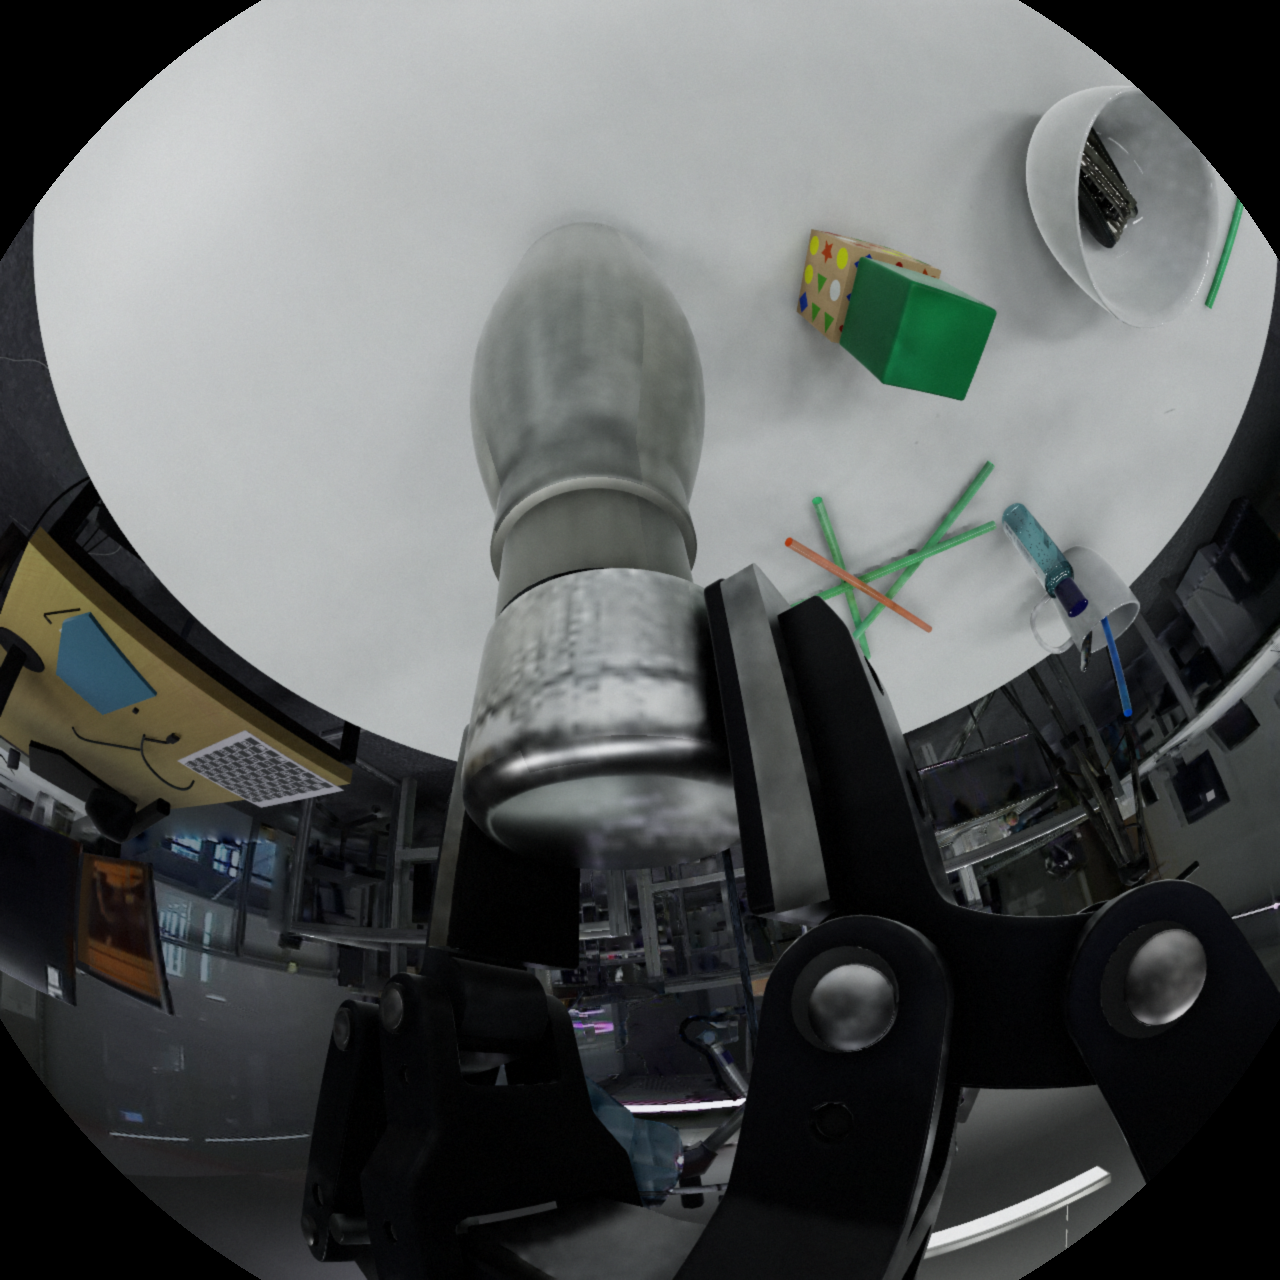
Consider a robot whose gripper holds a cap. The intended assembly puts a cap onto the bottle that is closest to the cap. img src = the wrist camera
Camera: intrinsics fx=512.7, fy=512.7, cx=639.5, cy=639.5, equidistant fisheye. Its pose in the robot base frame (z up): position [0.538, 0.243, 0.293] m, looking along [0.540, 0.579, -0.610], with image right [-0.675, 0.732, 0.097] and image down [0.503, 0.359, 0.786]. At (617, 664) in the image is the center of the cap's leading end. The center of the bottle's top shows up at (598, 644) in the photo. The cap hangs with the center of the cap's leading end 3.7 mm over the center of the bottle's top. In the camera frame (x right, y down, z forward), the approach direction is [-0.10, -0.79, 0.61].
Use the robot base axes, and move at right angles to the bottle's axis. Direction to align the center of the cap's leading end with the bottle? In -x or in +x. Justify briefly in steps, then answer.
Move right ≈ -2.5 mm, along [-0.67, 0.74, 0.00]
Move away from the camera ≈ -0.3 mm, along [0.74, 0.67, 0.00]
x: -2.5 × -0.67 + -0.3 × 0.74 = 1.5 mm
Answer: +x
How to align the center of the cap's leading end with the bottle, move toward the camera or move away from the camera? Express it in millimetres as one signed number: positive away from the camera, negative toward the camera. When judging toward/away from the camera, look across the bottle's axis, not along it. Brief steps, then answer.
Leading end at (617, 664), bottle at (598, 644)
Gap along the axis ≈ 3.7 mm
Pushed straight on, it lands at (615, 644)
Its miss has a component of 1.2 px away from the camera
Scale that way ≈ 4.01 px/mm
Offset = 1.2 / 4.01 = 0.3 mm
Answer: -0.3
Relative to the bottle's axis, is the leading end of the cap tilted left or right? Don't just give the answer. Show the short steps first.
Leading end at (617, 664)
20 mm back along its center line: (620, 786)
If it were straight, that would be at (628, 791)
The difference has a component of 8.4 px left
At about 7.91 px/mm, that's 8.4 / 7.91 = 1.1 mm
Its back end leans asin(1.1 / 20) = 3° that way, so its leading end points right
Answer: right
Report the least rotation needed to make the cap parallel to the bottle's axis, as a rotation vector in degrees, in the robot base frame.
[-5, 1, 0]
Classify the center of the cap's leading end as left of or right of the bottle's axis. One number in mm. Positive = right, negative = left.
+2.5
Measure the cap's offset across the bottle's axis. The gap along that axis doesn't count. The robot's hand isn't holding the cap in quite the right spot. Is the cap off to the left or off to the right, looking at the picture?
It's off to the right.
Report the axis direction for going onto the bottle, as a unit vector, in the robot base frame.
[0.00, 0.00, -1.00]
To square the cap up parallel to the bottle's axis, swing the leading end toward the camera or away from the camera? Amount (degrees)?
toward, 4°
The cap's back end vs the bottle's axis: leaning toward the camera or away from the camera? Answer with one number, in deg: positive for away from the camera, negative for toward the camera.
-4
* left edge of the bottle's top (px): (494, 651)
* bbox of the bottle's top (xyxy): [493, 567, 704, 699]
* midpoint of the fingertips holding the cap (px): (628, 685)
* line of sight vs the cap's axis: 50°
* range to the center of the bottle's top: 7.8 cm
